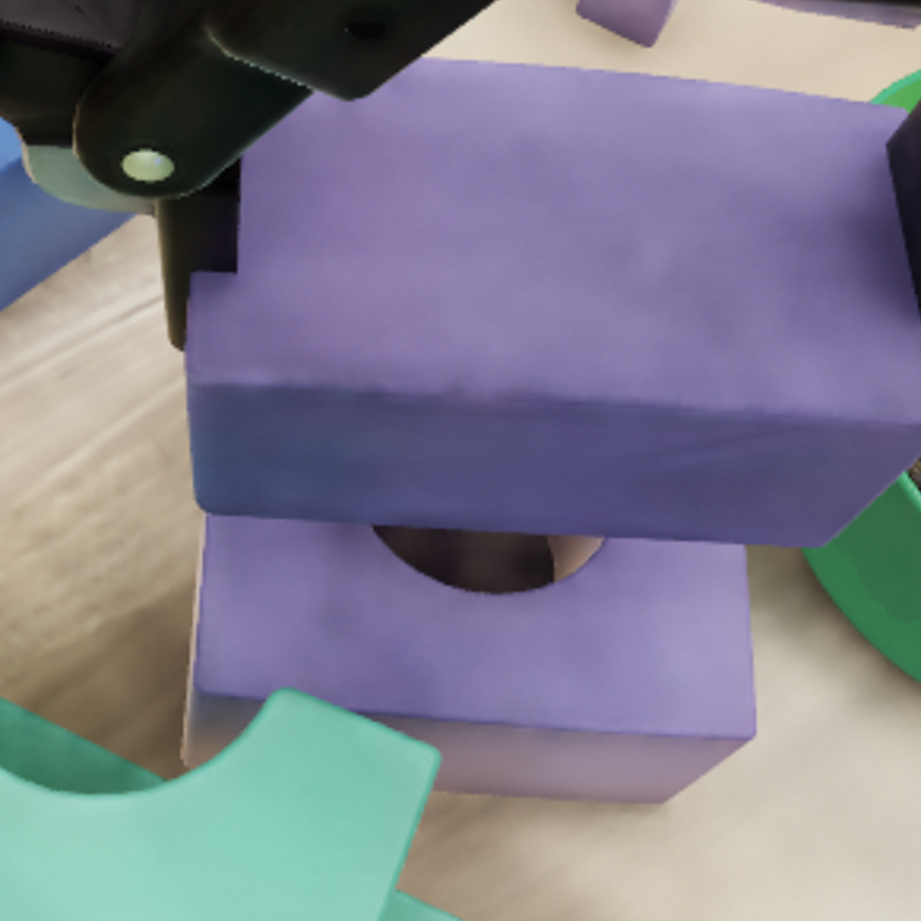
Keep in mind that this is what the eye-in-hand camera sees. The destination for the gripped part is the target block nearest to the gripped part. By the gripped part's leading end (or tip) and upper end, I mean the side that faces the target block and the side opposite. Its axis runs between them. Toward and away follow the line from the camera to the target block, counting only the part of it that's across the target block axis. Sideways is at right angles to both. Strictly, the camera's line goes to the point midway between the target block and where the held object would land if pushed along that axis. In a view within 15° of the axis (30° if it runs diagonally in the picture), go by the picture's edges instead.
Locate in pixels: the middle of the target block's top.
(488, 462)
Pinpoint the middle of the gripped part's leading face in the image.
(522, 384)
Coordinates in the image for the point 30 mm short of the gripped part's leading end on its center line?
(577, 259)
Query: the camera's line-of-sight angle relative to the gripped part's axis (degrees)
28°
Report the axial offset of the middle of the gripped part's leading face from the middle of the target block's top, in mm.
30 mm
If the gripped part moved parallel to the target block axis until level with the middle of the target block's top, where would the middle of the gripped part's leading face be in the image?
(470, 495)
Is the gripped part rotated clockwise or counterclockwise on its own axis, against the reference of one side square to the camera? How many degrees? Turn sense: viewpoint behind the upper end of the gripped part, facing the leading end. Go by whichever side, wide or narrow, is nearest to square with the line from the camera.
counterclockwise, 23°
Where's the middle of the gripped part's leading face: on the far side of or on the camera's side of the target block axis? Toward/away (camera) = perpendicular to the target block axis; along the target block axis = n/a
camera's side
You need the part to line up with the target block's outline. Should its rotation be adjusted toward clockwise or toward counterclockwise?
It should be adjusted toward clockwise.
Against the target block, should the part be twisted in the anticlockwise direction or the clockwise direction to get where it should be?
clockwise
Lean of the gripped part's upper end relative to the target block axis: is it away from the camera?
no
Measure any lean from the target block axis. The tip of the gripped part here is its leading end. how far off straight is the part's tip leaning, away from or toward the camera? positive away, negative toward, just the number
+6°
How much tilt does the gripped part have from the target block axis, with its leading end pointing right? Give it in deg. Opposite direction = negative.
0
